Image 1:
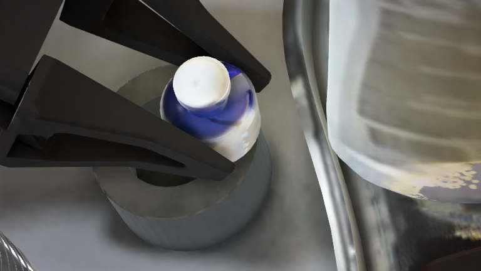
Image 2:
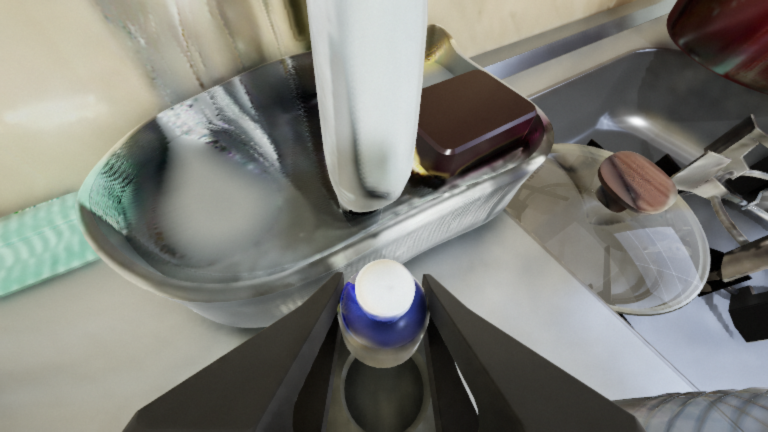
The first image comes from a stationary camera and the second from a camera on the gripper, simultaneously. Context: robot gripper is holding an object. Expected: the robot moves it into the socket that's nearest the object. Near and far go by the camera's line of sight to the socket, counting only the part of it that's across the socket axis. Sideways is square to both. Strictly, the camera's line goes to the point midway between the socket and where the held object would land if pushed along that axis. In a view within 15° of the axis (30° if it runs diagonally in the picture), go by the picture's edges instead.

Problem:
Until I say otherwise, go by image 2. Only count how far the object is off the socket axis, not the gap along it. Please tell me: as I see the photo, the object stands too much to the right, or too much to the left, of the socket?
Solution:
Too much to the left

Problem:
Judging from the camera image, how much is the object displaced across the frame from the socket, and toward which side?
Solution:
2 mm toward the left

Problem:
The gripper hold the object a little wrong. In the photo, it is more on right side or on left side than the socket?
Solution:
Left side

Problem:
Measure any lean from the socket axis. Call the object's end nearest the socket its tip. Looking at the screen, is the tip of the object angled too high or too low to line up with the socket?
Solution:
Too low

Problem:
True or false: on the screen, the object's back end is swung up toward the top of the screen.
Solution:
True

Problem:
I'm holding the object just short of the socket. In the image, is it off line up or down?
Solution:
up

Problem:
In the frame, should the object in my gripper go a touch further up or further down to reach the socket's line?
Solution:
down

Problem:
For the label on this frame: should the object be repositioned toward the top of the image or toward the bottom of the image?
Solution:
Bottom
